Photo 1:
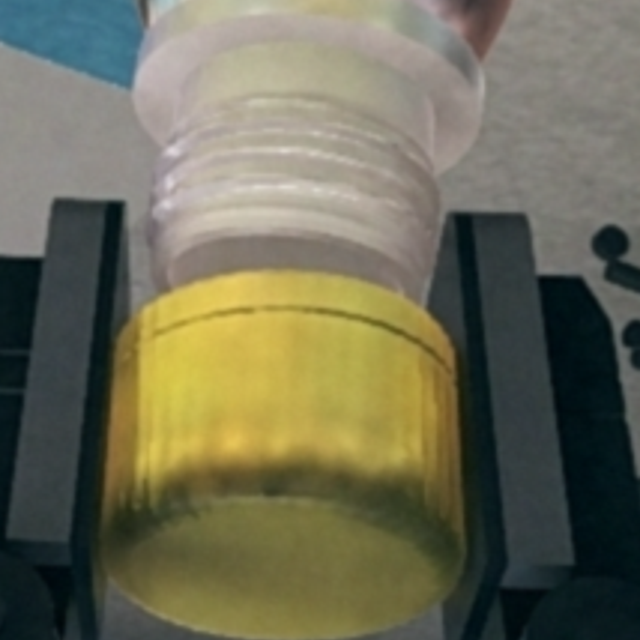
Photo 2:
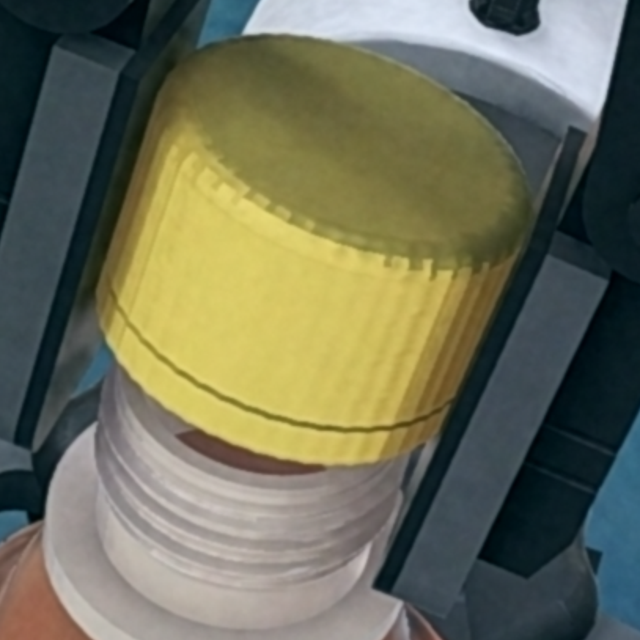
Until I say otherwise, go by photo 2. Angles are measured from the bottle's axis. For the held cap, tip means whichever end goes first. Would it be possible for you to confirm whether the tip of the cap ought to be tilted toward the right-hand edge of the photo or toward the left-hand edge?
It ought to be tilted toward the right-hand edge.

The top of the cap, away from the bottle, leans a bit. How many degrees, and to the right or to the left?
6° to the right

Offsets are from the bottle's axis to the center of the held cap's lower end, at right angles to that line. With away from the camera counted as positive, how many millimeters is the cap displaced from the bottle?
-1.8 mm

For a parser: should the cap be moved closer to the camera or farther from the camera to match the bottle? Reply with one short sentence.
It should be moved farther from the camera.

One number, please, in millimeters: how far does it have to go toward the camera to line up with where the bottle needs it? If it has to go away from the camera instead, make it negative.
-1.8 mm

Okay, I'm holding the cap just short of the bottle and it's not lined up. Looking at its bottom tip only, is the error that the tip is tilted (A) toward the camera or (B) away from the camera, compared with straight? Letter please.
A
